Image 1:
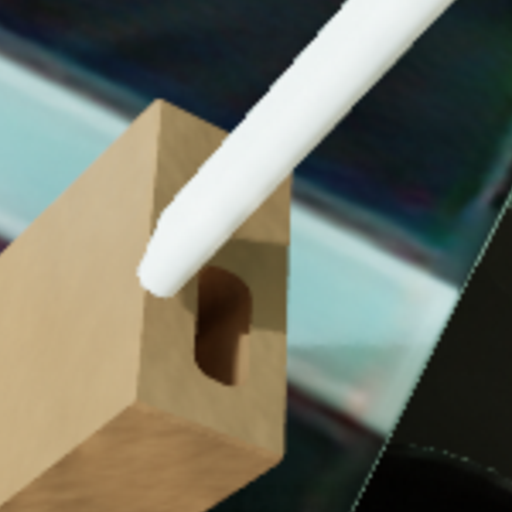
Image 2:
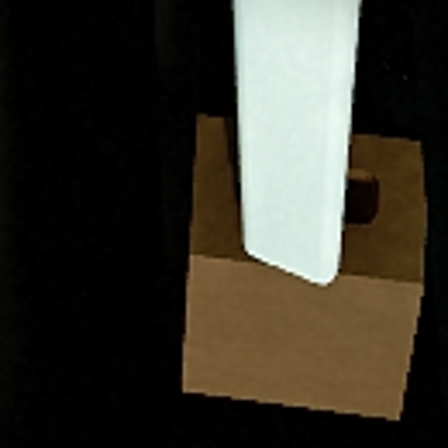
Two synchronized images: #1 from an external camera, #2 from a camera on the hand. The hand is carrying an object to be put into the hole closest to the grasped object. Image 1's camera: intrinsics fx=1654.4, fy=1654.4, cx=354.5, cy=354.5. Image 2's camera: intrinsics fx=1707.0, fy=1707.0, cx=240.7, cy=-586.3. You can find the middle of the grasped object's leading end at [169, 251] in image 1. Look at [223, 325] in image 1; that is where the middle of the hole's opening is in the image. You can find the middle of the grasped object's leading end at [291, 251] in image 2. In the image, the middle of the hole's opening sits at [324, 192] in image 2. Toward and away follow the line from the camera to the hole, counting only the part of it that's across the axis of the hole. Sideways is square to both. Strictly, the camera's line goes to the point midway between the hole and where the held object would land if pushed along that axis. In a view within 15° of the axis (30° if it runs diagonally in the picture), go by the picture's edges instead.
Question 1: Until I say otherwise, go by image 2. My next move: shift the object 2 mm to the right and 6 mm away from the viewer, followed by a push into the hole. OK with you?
Not yet. Swing the object's rear end 5.3° away from the viewer, pivoting on its leading end. Twist it 14.9° anticlockwise, as seen from its rear end. Then make that move, and push it straight in.
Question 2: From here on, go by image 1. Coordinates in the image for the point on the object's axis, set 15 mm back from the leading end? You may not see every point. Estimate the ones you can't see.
[281, 128]
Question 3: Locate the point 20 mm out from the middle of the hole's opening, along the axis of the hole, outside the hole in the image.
[403, 184]
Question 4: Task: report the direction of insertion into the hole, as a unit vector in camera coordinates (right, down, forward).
[-0.62, 0.43, 0.66]
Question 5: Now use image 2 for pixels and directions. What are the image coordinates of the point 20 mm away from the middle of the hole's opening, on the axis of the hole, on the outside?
[333, 77]
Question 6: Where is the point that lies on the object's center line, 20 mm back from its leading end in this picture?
[292, 162]
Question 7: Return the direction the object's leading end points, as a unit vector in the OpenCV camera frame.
[0.02, 0.68, 0.73]
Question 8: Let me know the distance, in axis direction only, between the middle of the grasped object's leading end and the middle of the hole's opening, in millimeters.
2
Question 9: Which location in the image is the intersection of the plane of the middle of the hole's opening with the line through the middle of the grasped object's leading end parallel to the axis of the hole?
[290, 263]
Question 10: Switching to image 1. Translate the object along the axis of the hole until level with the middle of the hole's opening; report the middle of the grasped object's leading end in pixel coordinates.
[151, 267]
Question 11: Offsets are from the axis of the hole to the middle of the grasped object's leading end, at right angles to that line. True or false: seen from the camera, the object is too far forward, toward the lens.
True
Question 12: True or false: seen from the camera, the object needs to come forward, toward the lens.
False
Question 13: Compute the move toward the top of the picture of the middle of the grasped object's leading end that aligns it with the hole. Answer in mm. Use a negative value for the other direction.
-6
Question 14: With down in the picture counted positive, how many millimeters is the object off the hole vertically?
-6 mm
